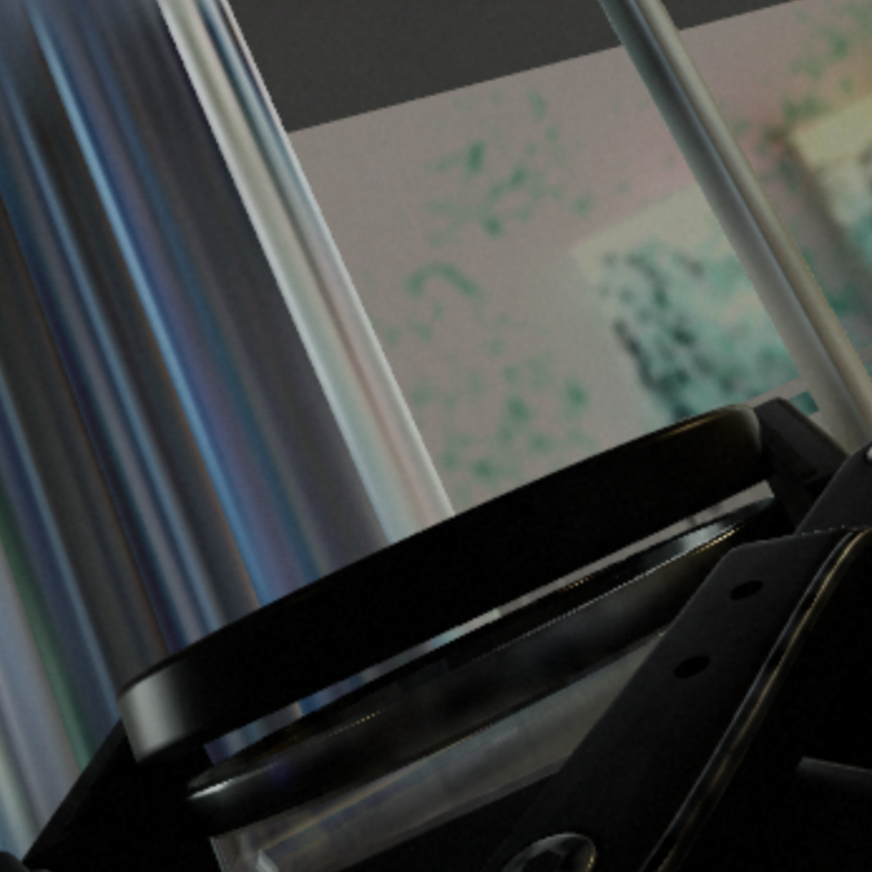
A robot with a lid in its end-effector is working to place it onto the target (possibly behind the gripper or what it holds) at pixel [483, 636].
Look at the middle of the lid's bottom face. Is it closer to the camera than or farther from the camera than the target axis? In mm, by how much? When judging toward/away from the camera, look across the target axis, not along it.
Unclear from this view: probably between 7 mm closer and 23 mm farther. I'd look again from closer, or from another side.

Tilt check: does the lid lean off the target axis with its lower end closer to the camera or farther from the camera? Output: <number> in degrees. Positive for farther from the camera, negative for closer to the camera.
-1

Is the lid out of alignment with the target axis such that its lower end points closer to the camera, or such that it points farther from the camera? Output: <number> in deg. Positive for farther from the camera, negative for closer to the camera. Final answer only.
-1

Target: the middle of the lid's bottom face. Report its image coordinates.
[474, 615]

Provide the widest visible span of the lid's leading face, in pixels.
711 px

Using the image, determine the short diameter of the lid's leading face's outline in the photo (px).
5 px

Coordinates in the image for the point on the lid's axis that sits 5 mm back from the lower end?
[457, 576]

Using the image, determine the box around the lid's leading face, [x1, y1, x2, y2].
[140, 471, 784, 773]

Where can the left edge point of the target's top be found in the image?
[175, 787]

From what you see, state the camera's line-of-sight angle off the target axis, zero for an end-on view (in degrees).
88°

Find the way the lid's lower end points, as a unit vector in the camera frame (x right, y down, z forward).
[0.41, 0.87, -0.27]

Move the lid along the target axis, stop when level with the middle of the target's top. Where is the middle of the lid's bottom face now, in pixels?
[483, 635]
